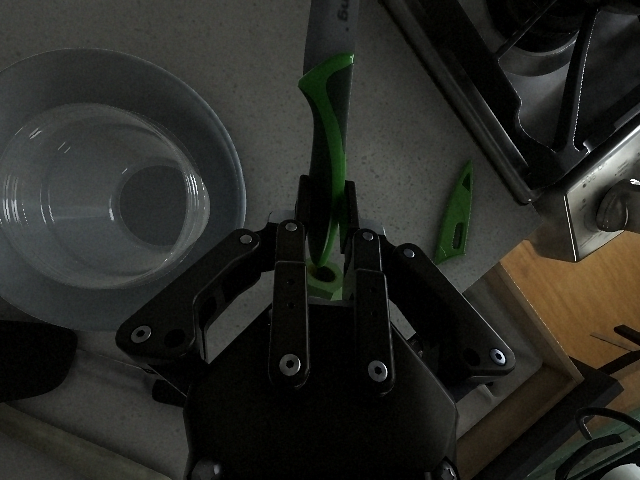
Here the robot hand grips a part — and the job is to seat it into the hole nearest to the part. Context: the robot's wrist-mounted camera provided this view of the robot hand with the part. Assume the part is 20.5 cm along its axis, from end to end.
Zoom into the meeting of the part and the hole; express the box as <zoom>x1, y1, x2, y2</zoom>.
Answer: <zoom>260, 190, 400, 330</zoom>
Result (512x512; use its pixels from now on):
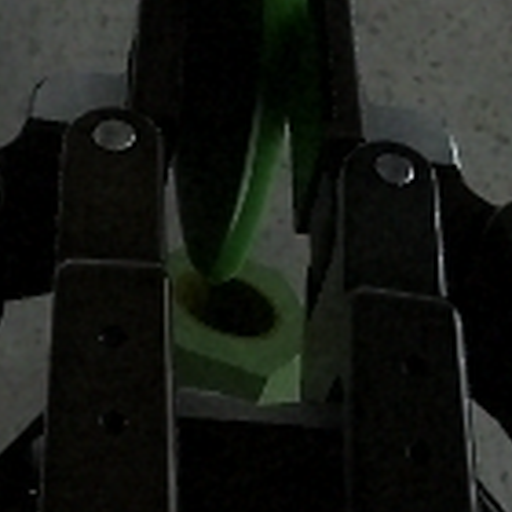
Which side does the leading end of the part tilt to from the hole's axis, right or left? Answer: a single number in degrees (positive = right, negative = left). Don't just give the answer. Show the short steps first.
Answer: Leading end at (215, 277)
50 mm back along its center line: (233, 38)
If it were straight, that would be at (313, 41)
The difference has a component of 73.1 px left
At about 6.31 px/mm, that's 73.1 / 6.31 = 11.6 mm
Its tail end leans asin(11.6 / 50) = 13° that way, so its leading end points right
So: 13
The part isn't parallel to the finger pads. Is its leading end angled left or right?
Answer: right
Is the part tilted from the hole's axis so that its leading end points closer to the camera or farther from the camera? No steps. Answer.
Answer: farther
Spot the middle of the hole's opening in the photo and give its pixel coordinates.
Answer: (228, 304)
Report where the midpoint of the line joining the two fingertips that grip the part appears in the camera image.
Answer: (237, 4)
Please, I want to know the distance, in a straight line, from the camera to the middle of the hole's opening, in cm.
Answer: 19.0 cm
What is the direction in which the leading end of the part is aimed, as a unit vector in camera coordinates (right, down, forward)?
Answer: [-0.06, 0.80, 0.59]
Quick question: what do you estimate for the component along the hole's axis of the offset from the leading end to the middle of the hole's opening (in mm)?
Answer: 5.3
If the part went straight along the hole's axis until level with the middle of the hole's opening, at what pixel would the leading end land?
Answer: (207, 299)
